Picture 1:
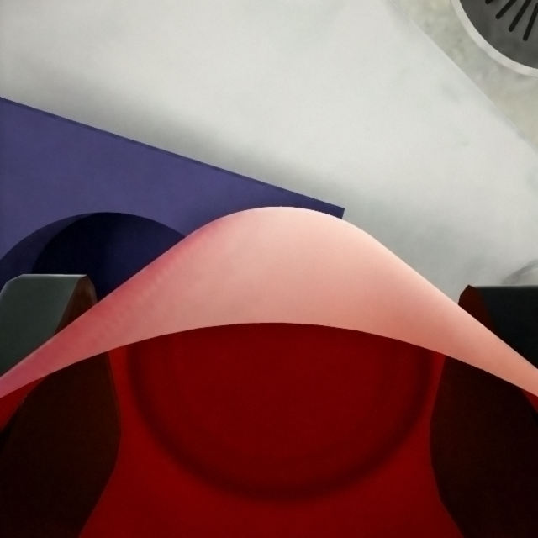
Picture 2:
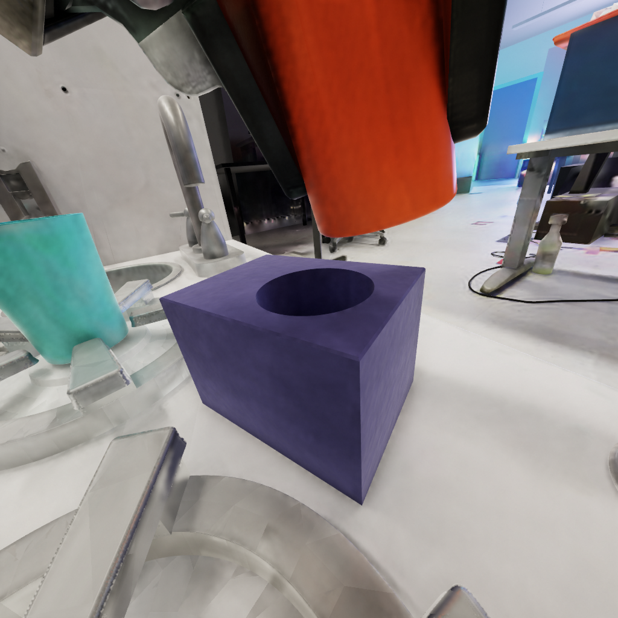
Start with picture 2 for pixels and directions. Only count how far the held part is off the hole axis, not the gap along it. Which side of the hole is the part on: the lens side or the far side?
the lens side

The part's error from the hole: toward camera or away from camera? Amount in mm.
Toward camera, 1.3 mm.

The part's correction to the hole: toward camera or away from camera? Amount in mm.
Away from camera, 1.3 mm.

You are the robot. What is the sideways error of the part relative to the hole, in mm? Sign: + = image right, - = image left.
+20.5 mm

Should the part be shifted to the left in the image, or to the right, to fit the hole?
It should be shifted to the left.

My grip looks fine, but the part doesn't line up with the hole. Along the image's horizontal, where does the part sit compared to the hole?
To the right of it.

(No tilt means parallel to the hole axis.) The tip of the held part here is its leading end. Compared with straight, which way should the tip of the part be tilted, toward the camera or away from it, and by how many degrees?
Toward the camera, 2°

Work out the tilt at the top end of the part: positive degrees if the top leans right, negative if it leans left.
-12°

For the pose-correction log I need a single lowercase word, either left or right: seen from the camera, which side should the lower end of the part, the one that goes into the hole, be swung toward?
left

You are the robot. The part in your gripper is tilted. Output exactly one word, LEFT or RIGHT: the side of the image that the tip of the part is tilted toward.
RIGHT
